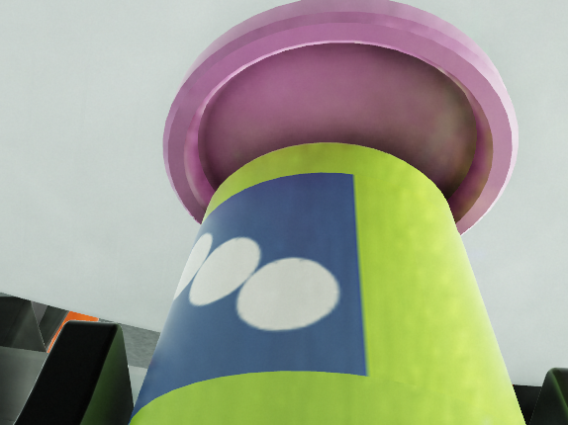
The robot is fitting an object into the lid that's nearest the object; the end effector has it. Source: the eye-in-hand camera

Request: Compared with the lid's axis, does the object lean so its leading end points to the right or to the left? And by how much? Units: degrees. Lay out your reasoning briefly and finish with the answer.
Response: Leading end at [325, 229]
30 mm back along its center line: [313, 413]
If it were straight, that would be at [314, 413]
The difference has a component of 1.2 px to the left
At about 8.52 px/mm, that's 1.2 / 8.52 = 0.1 mm
Its rear end leans asin(0.1 / 30) = 0° that way
Answer: 0°

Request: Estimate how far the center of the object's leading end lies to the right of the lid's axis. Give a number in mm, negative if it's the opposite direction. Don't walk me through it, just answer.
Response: -0.6

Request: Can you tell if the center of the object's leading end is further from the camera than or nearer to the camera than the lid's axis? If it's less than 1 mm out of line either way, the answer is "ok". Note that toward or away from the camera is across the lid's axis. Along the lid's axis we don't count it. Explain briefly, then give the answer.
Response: Leading end at [325, 229], lid at [332, 171]
Gap along the axis ≈ 1.7 mm
Pushed straight in, it lands at [325, 221]
Its miss has a component of 50.3 px further from the camera
Scale that way ≈ 4.81 px/mm
Offset = 50.3 / 4.81 = 10.5 mm
Answer: Further
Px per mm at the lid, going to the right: 6.9
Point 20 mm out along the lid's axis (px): [326, 279]
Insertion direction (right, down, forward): [0.12, -0.67, 0.73]
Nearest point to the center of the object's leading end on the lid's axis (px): [331, 179]
